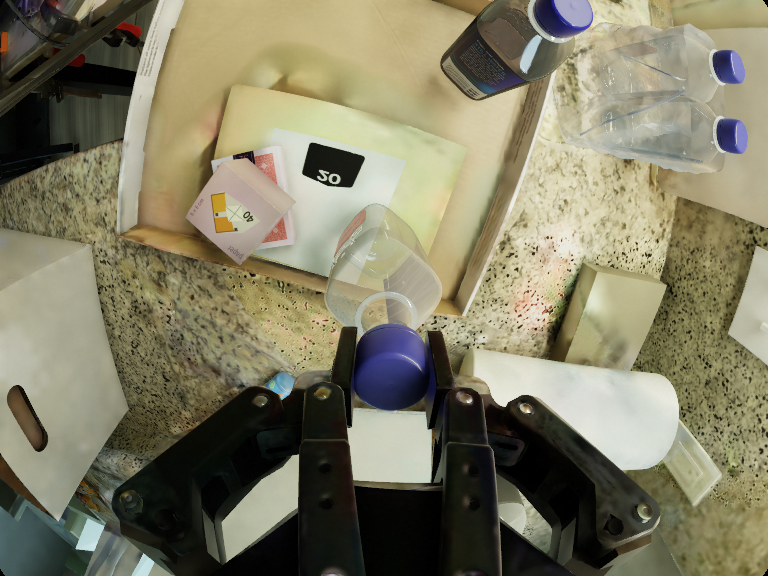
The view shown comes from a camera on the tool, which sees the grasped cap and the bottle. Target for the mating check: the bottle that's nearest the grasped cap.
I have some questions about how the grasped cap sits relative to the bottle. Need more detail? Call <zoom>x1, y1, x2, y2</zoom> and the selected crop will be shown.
<zoom>320, 280, 470, 430</zoom>
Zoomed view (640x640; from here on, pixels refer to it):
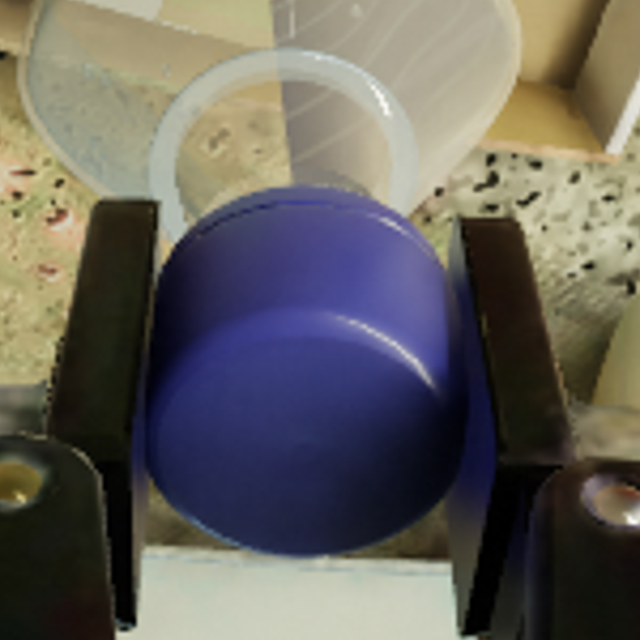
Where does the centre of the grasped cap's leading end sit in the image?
(302,307)
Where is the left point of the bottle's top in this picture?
(189,268)
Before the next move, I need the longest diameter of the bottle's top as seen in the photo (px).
209
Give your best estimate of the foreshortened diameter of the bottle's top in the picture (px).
171
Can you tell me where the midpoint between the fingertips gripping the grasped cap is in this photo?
(303,284)
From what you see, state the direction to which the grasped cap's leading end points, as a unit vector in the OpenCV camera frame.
[0.01, -0.41, 0.91]
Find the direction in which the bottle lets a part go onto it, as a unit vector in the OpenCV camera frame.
[-0.05, -0.41, 0.91]
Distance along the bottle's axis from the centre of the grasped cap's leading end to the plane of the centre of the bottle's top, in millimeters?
17.4 mm
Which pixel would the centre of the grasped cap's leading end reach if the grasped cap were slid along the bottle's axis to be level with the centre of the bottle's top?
(291,215)
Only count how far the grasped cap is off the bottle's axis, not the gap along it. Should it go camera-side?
No.
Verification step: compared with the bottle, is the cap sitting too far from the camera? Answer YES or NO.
NO
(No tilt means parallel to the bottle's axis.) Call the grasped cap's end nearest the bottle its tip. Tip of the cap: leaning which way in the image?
Right
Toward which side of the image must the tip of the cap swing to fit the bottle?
Left
